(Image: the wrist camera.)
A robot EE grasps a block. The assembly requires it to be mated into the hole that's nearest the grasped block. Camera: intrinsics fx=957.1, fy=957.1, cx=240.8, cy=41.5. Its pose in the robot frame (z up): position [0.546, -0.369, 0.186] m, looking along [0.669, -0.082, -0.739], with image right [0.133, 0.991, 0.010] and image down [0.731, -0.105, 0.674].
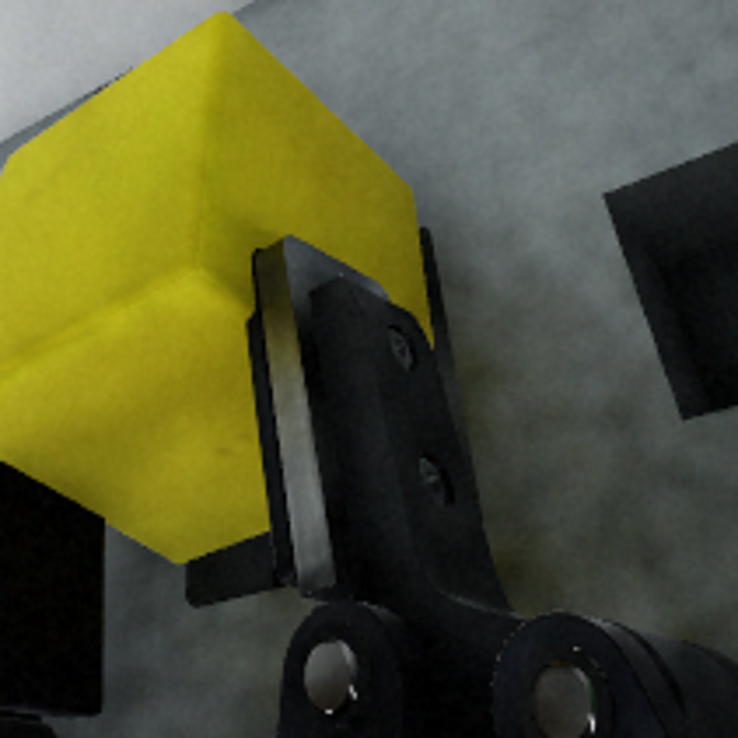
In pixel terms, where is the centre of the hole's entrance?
[313, 406]
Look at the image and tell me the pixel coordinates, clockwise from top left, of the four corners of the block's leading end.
[203, 301], [416, 188], [455, 468], [177, 571]
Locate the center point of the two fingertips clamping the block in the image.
[168, 330]
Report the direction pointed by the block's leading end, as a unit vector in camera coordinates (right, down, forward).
[0.66, 0.62, 0.43]
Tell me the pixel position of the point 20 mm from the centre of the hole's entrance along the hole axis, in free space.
[241, 355]
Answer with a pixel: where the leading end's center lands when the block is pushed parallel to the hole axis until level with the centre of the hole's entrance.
[327, 385]
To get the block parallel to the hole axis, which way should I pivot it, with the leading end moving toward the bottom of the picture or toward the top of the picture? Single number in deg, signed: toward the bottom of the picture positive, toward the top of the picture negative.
-1
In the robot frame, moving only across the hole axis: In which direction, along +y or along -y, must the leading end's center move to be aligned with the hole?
-y
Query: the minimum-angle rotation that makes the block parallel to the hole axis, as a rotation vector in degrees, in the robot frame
[-3, 5, -5]
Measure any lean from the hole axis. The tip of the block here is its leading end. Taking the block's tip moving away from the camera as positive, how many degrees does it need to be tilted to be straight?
8°
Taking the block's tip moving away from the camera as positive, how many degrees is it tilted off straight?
-8°
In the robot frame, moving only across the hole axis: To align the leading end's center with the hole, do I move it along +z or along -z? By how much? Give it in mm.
+z, 2.7 mm
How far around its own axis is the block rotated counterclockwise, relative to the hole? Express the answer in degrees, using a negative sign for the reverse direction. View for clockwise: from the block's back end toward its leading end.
1
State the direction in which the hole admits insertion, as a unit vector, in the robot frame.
[0.88, 0.48, 0.00]
